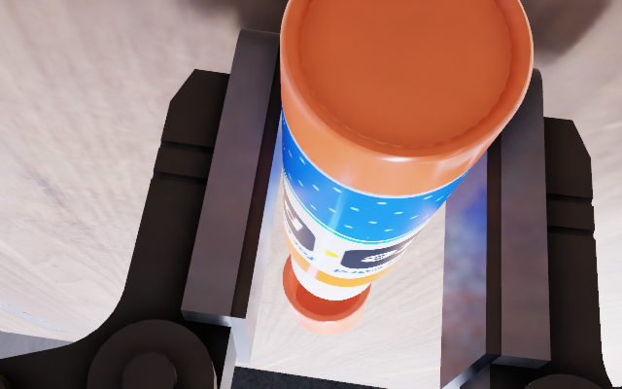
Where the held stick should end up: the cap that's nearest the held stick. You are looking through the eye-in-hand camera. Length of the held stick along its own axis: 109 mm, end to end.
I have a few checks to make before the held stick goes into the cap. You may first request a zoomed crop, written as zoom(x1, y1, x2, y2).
zoom(190, 100, 450, 360)
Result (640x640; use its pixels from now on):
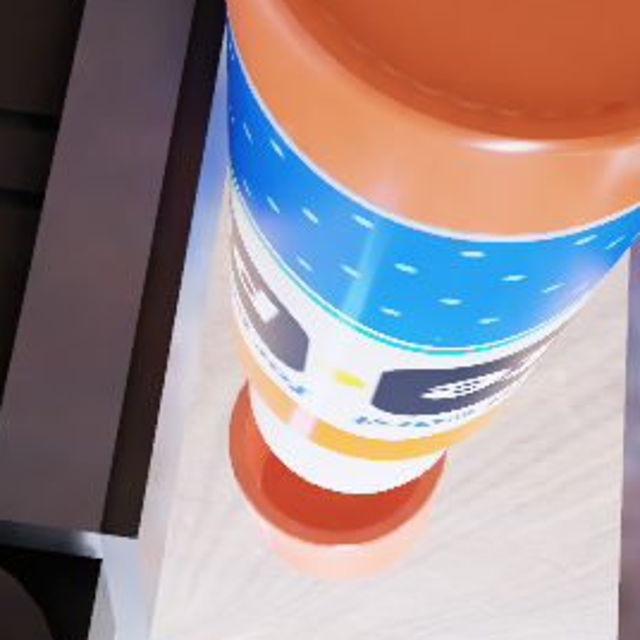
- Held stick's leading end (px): (357, 384)
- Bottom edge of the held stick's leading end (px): (358, 493)
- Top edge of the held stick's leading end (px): (357, 278)
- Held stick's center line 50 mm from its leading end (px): (403, 249)
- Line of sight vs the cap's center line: 10°
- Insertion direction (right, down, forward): [0.03, 0.29, 0.96]
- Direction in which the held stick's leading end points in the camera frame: [-0.03, 0.26, 0.96]
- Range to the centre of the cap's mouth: 21.1 cm
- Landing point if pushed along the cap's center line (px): (358, 449)
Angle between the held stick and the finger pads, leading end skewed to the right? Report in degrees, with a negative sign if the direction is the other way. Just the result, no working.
0
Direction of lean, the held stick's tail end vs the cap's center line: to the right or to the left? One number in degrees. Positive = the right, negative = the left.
4
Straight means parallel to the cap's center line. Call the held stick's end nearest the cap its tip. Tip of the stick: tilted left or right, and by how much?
Left by 4°
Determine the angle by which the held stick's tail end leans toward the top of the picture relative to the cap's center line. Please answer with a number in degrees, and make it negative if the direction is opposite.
-1
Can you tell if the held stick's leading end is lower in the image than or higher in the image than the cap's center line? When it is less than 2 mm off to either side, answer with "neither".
neither
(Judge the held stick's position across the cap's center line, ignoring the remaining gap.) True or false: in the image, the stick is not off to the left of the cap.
True
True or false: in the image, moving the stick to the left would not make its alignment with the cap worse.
True
